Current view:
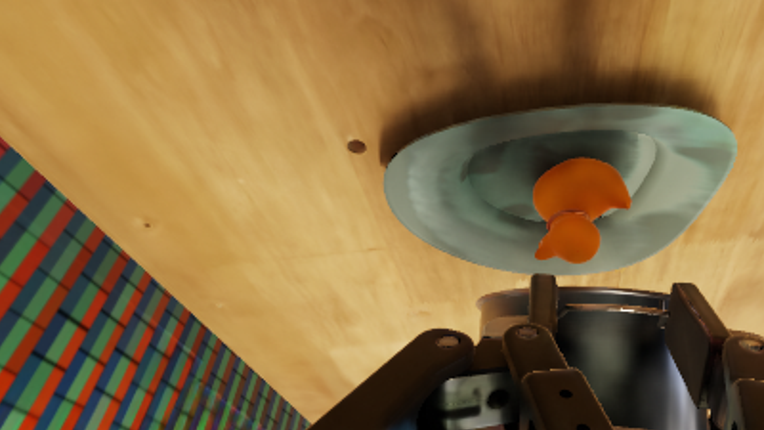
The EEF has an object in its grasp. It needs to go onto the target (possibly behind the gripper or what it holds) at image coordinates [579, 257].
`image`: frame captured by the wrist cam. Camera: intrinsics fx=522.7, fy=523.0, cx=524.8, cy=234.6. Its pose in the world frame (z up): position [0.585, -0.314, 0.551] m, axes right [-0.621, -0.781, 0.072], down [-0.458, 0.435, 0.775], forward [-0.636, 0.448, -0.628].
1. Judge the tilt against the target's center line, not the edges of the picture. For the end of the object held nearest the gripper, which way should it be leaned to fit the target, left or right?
right
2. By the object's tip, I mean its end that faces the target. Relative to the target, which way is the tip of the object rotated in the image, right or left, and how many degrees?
Right, 10.6 degrees
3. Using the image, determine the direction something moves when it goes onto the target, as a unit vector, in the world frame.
[0.00, 0.00, -1.00]
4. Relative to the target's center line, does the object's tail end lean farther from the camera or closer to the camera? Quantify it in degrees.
farther, 20.5°
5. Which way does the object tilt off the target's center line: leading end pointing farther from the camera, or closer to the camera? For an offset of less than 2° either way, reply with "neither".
closer
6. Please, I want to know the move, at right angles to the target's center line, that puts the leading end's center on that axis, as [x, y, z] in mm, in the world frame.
[-7.4, 4.9, 0.0]
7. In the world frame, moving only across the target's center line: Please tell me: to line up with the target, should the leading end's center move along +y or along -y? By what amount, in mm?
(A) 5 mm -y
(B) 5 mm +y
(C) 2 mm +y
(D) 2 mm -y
B
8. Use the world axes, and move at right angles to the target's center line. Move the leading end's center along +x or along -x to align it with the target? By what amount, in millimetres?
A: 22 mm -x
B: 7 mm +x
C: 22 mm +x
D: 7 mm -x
D
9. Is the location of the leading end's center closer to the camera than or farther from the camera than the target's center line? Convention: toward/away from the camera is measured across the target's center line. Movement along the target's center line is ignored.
closer
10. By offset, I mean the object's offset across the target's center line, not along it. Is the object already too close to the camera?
Yes
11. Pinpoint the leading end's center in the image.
(589, 308)
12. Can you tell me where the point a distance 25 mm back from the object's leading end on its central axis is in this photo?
(588, 370)
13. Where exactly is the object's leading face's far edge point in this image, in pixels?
(599, 324)
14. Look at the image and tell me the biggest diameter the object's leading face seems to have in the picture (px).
234 px
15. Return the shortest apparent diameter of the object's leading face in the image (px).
40 px
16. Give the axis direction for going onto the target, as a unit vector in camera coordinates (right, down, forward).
[-0.07, -0.77, 0.63]
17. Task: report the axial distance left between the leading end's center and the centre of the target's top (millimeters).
33 mm
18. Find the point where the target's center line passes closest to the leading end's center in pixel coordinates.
(589, 319)
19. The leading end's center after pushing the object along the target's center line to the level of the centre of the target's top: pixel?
(579, 245)
